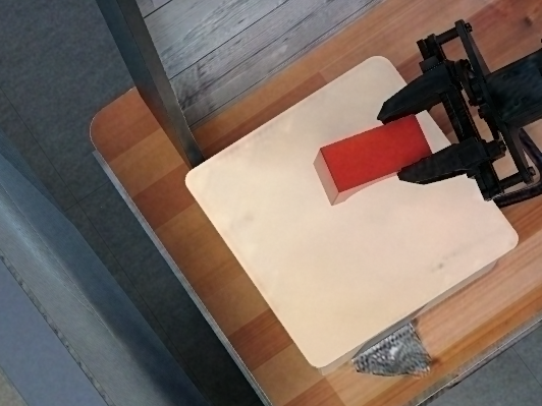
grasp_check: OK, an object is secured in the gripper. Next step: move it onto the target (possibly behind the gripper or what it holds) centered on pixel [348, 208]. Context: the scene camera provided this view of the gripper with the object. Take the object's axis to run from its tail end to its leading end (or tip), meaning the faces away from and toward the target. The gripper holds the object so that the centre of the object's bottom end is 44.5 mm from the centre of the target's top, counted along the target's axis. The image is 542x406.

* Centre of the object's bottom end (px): (367, 167)
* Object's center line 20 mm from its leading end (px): (374, 157)
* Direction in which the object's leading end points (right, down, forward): [-0.08, 0.24, 0.97]
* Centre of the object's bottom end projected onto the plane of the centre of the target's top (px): (367, 185)
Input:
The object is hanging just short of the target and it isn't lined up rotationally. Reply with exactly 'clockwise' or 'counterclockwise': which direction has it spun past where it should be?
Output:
clockwise
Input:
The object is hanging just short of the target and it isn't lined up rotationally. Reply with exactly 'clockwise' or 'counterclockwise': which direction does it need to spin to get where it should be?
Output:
counterclockwise
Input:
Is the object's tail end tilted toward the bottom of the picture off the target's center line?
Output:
No
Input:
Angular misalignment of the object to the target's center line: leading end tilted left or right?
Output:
Left
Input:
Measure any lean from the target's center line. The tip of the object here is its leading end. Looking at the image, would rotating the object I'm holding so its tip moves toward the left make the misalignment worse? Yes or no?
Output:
Yes
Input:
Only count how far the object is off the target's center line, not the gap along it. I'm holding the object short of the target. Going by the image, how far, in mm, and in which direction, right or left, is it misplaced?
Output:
11.8 mm, right
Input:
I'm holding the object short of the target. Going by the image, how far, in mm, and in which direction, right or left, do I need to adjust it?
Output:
11.8 mm, left
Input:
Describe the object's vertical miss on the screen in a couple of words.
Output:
Too far up
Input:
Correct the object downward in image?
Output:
Yes
